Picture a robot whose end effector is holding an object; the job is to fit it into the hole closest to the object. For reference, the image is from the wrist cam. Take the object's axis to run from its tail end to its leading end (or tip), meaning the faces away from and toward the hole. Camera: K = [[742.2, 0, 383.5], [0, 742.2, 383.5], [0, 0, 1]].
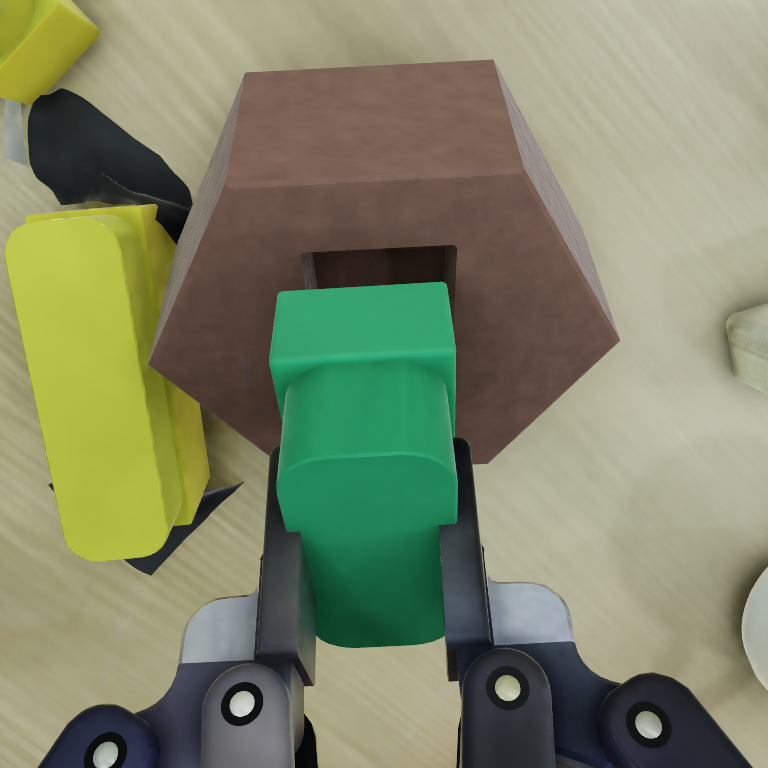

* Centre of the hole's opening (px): (383, 354)
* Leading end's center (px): (373, 406)
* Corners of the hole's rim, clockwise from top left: (299, 252), (457, 244), (448, 431), (328, 437)
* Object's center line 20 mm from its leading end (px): (374, 481)
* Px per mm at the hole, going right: 4.1
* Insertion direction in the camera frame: [-0.04, -0.76, 0.65]
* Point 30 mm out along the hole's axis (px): (388, 455)
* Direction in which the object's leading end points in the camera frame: [-0.02, -0.70, 0.72]
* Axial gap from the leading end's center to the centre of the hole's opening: 24.2 mm
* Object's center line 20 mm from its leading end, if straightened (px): (375, 486)
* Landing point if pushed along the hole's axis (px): (370, 326)
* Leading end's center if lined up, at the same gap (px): (387, 434)

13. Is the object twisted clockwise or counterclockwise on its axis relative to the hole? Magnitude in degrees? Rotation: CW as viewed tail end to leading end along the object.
Counterclockwise, 1°

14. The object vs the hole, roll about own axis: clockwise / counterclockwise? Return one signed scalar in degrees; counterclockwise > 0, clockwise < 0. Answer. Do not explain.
1

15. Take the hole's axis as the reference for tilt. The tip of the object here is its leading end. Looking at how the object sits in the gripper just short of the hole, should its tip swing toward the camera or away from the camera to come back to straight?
Its tip should swing 5° toward the camera.

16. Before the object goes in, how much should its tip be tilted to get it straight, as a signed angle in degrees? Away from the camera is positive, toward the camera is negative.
-5°

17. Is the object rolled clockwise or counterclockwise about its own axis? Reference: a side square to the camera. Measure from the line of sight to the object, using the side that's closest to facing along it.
Counterclockwise

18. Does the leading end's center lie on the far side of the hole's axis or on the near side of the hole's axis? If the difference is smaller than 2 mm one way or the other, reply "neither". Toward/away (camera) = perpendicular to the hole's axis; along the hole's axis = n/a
Near side

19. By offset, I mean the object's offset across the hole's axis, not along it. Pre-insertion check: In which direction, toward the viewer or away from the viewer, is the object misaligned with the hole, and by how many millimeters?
Toward the viewer, 9.8 mm
